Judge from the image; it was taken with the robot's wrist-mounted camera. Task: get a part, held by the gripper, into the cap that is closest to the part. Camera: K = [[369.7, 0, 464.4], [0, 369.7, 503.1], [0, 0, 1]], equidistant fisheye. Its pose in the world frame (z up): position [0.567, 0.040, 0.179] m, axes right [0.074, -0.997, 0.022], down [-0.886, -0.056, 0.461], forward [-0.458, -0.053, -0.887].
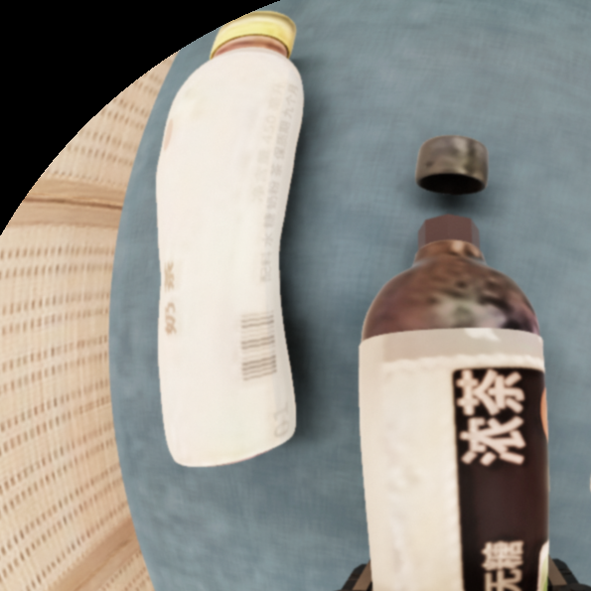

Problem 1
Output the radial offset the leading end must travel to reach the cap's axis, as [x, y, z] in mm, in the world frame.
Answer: [0.0, 0.6, -0.4]

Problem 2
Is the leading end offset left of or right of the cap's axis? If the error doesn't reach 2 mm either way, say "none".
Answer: none

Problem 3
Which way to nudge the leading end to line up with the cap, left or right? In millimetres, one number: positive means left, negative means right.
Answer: 1

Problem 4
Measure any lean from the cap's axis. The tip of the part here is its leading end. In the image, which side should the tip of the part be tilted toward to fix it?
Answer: Right

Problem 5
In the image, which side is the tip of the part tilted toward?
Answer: Left

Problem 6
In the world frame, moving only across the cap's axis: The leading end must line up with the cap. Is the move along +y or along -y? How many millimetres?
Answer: 1 mm +y

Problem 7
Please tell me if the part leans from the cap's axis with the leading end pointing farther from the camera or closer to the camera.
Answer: Farther

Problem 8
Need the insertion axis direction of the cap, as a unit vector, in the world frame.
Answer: [1.00, 0.00, 0.00]

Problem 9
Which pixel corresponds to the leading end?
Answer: (448, 230)

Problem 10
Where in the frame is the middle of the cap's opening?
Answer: (451, 184)

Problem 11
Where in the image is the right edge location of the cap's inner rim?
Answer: (482, 187)

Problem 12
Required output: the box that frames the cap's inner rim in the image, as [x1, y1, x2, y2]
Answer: [419, 173, 482, 194]

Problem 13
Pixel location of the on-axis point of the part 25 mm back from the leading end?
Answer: (449, 284)

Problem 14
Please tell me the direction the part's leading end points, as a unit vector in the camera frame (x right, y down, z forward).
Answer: [-0.03, -0.99, -0.15]

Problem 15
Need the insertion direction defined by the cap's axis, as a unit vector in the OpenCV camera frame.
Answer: [0.07, -0.89, -0.46]

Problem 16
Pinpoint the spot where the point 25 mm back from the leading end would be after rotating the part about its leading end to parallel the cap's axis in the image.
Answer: (443, 289)

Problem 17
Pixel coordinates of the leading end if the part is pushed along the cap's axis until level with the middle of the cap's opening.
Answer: (452, 184)

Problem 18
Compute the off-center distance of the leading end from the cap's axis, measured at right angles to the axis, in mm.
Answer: 1
